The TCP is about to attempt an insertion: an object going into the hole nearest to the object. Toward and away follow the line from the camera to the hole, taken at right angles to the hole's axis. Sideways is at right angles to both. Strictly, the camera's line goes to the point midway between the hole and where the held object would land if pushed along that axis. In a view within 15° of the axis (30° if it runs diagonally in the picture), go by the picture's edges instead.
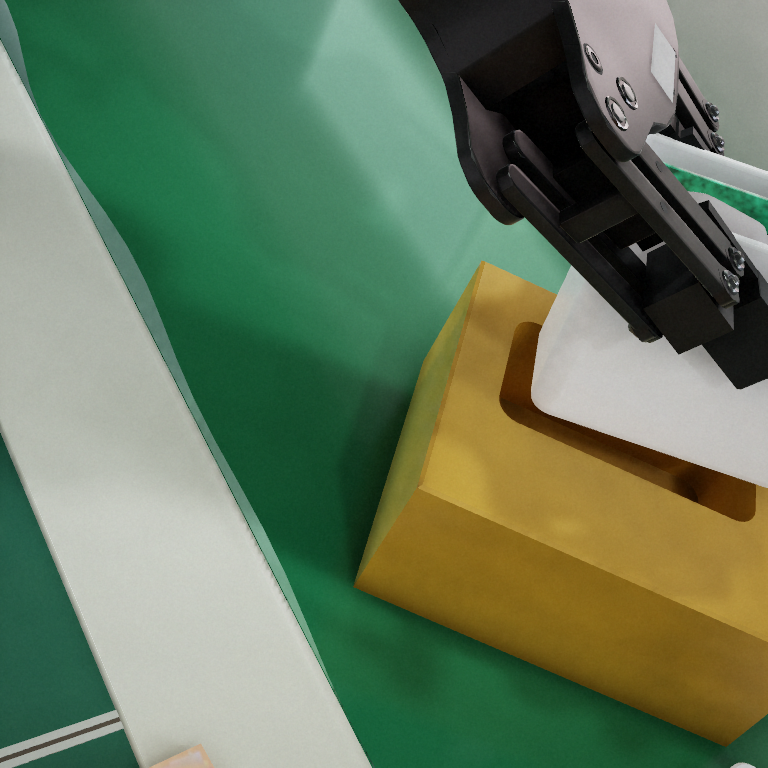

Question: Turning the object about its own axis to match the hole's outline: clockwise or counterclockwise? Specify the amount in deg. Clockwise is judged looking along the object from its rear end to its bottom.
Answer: Clockwise, 1°
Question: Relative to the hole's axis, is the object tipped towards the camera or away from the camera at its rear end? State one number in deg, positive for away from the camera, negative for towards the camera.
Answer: 1
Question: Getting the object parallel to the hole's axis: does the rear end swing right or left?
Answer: Right
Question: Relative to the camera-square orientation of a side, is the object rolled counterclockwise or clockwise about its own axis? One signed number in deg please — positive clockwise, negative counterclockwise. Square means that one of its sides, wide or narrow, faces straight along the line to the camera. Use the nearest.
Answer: -18
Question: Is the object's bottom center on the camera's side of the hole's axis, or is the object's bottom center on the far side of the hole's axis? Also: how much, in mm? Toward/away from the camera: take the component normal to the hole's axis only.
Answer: Far side, 2.2 mm
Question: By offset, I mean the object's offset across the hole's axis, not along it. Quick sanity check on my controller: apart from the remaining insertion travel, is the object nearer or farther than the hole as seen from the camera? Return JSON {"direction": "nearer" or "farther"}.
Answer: {"direction": "farther"}
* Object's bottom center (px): (657, 409)
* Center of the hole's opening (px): (633, 418)
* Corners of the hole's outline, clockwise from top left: (518, 314), (756, 423), (755, 529), (495, 412)
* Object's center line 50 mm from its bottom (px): (760, 232)
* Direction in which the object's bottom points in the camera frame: [-0.27, 0.71, 0.65]
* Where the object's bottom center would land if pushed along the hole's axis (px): (647, 421)
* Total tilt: 7°
